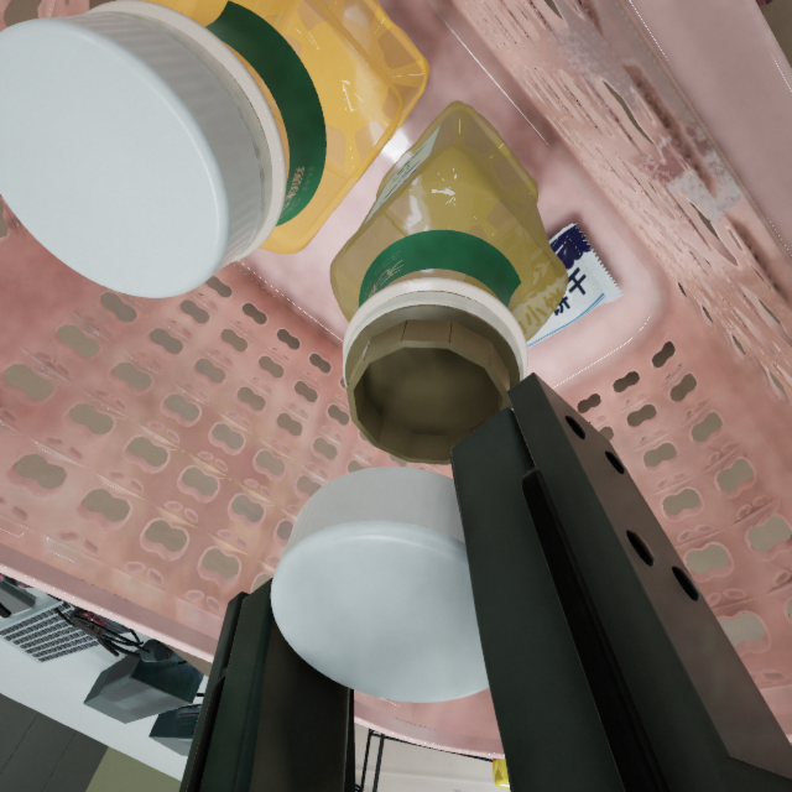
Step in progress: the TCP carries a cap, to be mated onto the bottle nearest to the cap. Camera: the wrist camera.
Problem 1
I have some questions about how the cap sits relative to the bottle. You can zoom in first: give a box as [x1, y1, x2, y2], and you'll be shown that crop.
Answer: [302, 250, 792, 740]
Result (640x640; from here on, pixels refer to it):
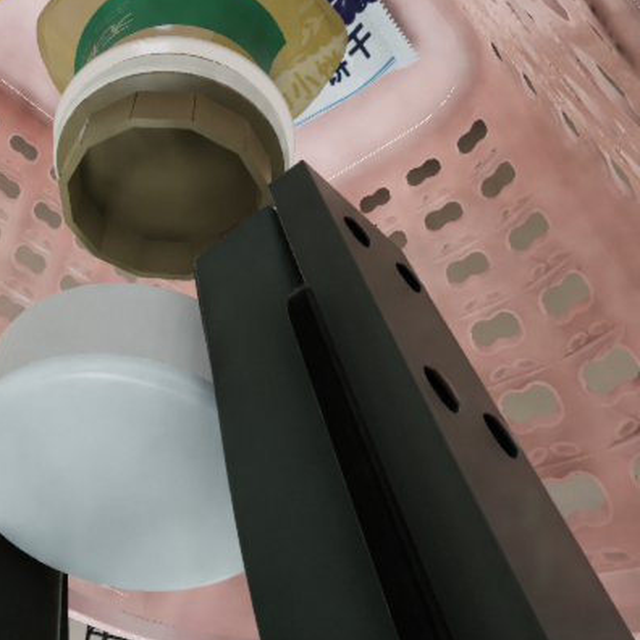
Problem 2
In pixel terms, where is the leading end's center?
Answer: (134, 404)
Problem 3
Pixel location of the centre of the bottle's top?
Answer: (162, 208)
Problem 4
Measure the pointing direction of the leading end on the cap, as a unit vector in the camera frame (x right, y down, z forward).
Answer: [0.15, -0.45, 0.88]
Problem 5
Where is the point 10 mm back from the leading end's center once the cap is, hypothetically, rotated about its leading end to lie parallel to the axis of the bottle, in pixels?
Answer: (123, 482)
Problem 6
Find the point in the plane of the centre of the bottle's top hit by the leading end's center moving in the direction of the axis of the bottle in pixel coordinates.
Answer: (155, 251)
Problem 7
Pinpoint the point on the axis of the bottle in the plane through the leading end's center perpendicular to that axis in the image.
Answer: (141, 362)
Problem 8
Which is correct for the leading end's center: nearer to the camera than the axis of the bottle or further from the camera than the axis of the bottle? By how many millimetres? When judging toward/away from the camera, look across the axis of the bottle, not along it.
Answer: Further, 9.5 mm
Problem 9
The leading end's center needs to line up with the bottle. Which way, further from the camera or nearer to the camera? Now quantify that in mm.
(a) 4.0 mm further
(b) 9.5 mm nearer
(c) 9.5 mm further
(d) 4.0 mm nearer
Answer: b
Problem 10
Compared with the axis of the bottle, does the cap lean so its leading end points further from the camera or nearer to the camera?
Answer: Further
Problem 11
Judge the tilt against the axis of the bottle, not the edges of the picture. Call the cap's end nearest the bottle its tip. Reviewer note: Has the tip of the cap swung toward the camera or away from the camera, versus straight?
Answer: The tip has swung 12° away from the camera.
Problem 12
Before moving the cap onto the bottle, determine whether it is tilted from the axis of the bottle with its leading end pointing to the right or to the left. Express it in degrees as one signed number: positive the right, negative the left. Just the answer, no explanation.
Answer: +1
